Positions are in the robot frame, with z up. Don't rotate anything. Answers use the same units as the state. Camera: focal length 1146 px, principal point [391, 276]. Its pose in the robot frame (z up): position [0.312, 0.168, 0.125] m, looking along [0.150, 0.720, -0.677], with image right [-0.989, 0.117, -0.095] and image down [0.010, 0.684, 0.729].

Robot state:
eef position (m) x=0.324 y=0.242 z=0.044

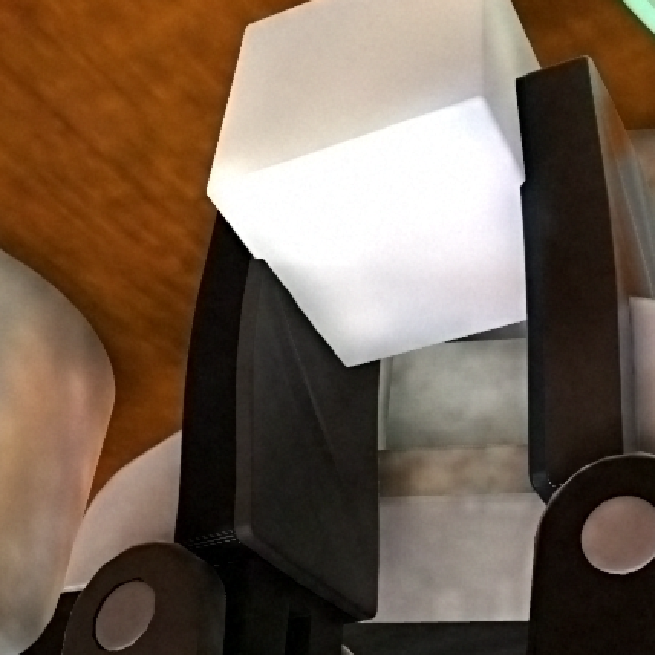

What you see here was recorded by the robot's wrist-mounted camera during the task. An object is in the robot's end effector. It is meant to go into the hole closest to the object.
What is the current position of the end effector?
x=0.324 y=0.242 z=0.044
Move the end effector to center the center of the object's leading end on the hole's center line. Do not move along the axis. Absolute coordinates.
x=0.324 y=0.242 z=0.044
